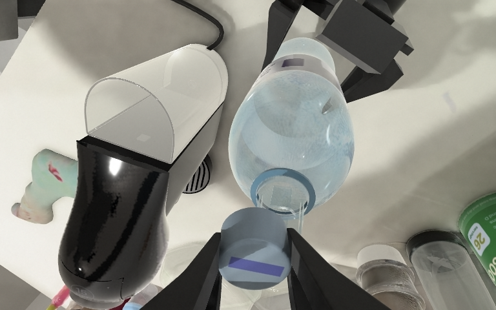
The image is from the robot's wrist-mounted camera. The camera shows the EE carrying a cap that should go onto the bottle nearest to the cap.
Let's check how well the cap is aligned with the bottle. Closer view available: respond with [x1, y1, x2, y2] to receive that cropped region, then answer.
[200, 160, 340, 300]
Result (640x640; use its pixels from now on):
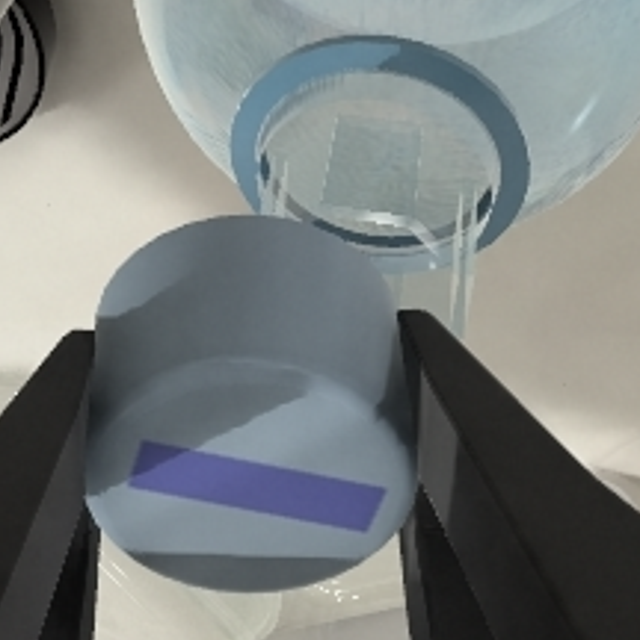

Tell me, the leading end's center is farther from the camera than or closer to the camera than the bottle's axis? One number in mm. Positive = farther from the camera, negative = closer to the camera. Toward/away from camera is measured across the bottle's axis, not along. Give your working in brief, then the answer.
Leading end at (247, 334), bottle at (358, 290)
Gap along the axis ≈ 7.0 mm
Pushed straight on, it lands at (259, 280)
Its miss has a component of 11.1 px farther from the camera
Scale that way ≈ 7.18 px/mm
Offset = 11.1 / 7.18 = 1.5 mm
Answer: 1.5

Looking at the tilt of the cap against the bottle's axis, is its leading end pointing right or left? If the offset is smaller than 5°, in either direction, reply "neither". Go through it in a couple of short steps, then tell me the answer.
Leading end at (247, 334)
10 mm back along its center line: (248, 419)
If it were straight, that would be at (226, 423)
The difference has a component of 21.7 px right
At about 11.6 px/mm, that's 21.7 / 11.6 = 1.9 mm
Its back end leans asin(1.9 / 10) = 11° that way, so its leading end points left
Answer: Left

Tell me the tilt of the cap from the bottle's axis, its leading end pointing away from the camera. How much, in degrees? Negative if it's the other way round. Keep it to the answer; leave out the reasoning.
6

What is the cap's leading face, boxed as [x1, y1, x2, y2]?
[95, 215, 398, 441]

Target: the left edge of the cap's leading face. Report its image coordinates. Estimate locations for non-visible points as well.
(94, 321)

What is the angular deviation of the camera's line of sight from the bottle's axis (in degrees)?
46

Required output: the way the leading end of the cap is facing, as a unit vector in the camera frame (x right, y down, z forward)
[0.01, -0.46, 0.89]

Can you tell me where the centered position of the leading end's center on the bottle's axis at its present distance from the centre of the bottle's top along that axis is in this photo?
(350, 346)
